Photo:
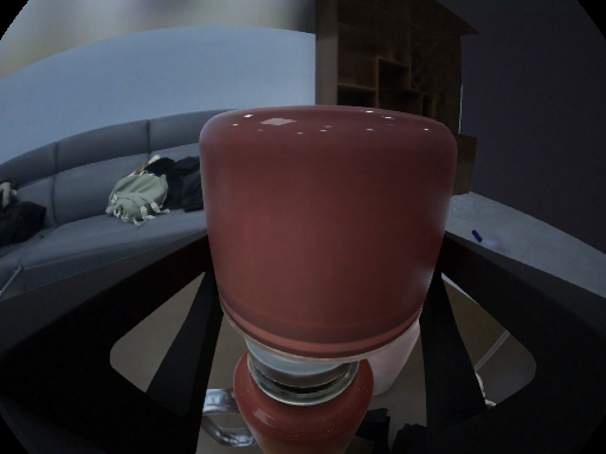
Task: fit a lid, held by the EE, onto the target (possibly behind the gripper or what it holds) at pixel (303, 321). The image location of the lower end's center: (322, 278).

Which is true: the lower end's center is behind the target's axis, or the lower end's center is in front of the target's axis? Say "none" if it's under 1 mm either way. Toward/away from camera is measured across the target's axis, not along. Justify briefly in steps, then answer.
Lower end at (322, 278), target at (303, 321)
Gap along the axis ≈ 31.5 mm
Pushed straight on, it lands at (317, 341)
Its miss has a component of 19.9 px toward the viewer
Scale that way ≈ 1.79 px/mm
Offset = 19.9 / 1.79 = 11.1 mm
Final answer: in front
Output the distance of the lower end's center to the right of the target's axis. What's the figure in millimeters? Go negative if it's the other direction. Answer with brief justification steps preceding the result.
Lower end at (322, 278), target at (303, 321)
Gap along the axis ≈ 31.5 mm
Pushed straight on, it lands at (317, 341)
Its miss has a component of 15.4 px to the right
Scale that way ≈ 2.45 px/mm
Offset = 15.4 / 2.45 = 6.3 mm
Final answer: 6.3
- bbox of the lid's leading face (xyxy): [219, 234, 422, 364]
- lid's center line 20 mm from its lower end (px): (325, 220)
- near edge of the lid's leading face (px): (323, 365)
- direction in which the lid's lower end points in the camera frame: [-0.01, 0.91, 0.42]
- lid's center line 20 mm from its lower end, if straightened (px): (325, 220)
